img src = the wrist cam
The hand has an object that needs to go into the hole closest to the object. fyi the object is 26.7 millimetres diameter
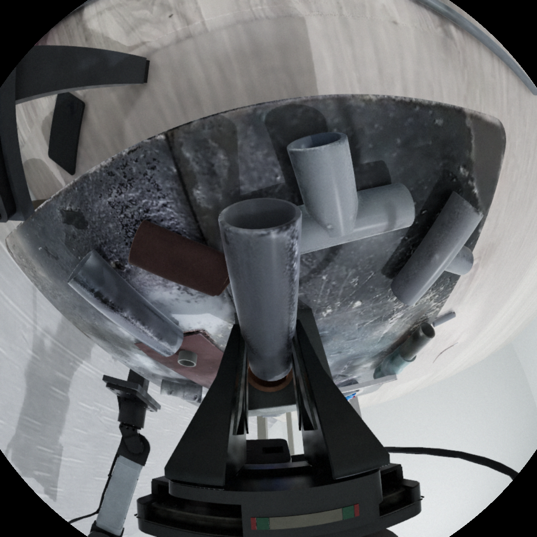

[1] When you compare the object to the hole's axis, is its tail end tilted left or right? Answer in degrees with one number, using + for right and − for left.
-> -9.0

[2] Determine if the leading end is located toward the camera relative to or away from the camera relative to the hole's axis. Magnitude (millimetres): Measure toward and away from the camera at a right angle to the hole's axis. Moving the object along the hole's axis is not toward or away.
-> toward, 2 mm

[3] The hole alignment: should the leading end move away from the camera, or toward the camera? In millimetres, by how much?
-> away, 2 mm

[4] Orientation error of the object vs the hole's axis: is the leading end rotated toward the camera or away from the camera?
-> toward

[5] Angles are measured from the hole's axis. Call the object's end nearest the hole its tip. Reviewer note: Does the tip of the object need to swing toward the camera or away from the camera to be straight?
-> The tip needs to swing 2.7° away from the camera.
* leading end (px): (271, 361)
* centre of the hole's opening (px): (269, 367)
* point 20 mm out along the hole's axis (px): (272, 356)
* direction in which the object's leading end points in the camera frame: [0.04, 0.78, 0.62]
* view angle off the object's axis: 27.7°
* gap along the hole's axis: 15 mm
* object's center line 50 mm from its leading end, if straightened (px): (283, 317)
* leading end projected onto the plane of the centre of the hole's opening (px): (268, 370)
